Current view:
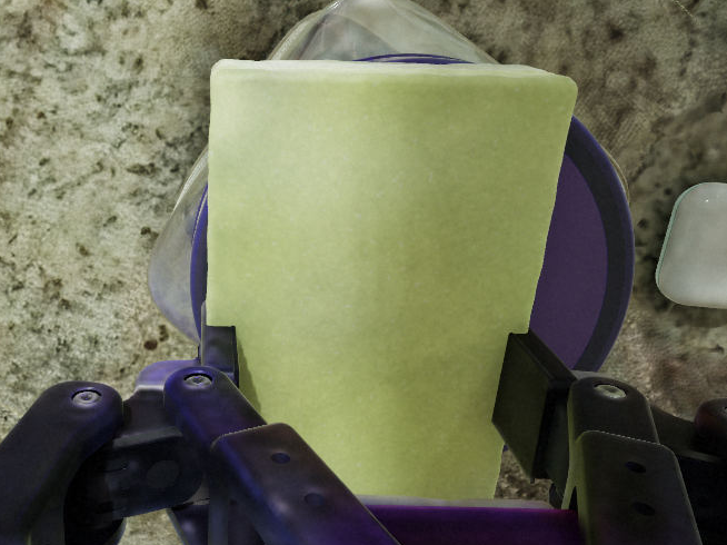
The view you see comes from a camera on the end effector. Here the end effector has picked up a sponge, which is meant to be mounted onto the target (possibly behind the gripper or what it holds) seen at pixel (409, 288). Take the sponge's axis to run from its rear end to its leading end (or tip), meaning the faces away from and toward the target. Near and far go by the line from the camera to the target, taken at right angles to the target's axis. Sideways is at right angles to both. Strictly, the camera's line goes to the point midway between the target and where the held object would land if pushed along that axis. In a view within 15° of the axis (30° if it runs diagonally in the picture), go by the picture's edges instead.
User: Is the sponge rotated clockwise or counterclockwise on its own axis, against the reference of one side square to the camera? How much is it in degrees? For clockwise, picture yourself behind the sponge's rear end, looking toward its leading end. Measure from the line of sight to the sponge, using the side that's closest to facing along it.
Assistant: Clockwise, 23°
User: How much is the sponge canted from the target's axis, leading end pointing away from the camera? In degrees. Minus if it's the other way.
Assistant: -6
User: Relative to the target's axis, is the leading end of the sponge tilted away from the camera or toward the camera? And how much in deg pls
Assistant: Toward, 6°
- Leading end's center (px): [349, 305]
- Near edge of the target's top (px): [306, 94]
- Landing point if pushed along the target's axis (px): [342, 288]
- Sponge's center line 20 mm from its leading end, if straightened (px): [362, 338]
